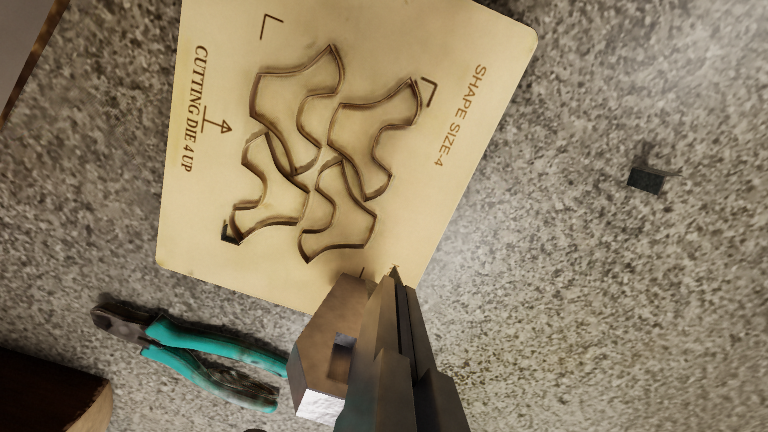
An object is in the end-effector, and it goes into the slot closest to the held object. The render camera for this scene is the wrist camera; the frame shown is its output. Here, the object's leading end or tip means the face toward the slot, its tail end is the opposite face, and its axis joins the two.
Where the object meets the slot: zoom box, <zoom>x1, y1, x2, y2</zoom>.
<zoom>250, 222, 460, 432</zoom>
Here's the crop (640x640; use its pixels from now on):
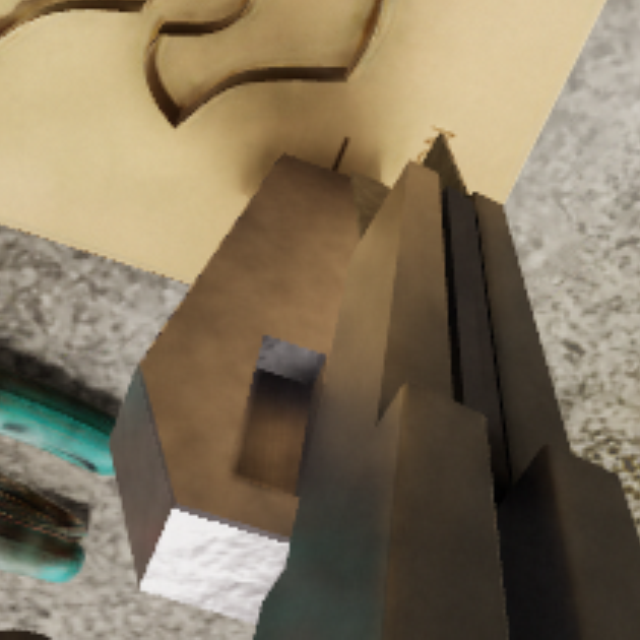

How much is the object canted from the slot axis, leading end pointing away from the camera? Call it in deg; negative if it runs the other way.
-12

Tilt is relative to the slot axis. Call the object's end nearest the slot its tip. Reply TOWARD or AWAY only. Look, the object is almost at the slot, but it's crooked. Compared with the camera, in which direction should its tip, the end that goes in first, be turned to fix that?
AWAY

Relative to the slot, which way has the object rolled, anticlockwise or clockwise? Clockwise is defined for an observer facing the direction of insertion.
anticlockwise

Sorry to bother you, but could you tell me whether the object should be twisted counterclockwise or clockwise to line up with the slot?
Clockwise

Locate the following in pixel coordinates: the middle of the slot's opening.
x=282, y=409

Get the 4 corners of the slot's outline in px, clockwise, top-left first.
x=263, y=334, x=327, y=355, x=304, y=499, x=228, y=475

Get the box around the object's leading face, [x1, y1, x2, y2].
[350, 174, 429, 293]

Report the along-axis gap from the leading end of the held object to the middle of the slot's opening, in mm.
37

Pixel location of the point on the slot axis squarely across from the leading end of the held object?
x=369, y=218

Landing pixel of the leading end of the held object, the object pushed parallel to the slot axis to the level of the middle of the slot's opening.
x=297, y=419
